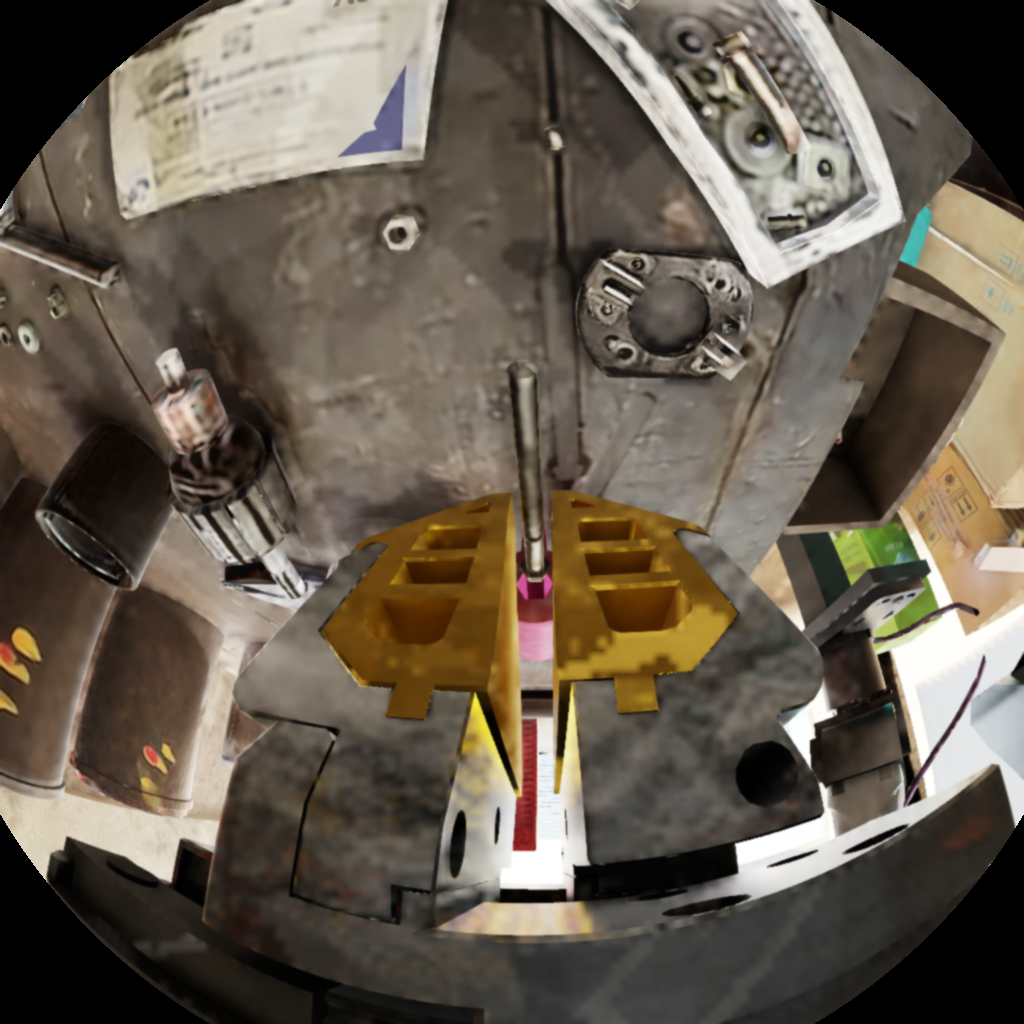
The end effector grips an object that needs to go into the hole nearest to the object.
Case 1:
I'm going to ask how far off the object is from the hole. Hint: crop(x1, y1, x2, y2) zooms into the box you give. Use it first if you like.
crop(470, 480, 610, 620)
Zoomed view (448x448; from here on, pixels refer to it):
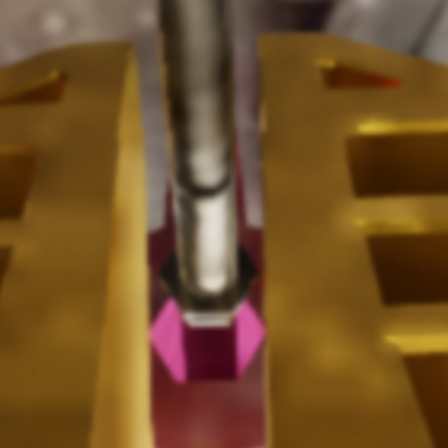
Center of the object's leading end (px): (209, 295)
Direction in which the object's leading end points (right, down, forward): [0.08, 0.56, 0.83]
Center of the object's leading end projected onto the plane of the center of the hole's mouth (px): (211, 330)
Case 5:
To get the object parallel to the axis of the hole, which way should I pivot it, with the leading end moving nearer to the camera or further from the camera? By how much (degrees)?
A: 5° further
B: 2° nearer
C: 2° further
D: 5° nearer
D
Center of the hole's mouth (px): (206, 332)
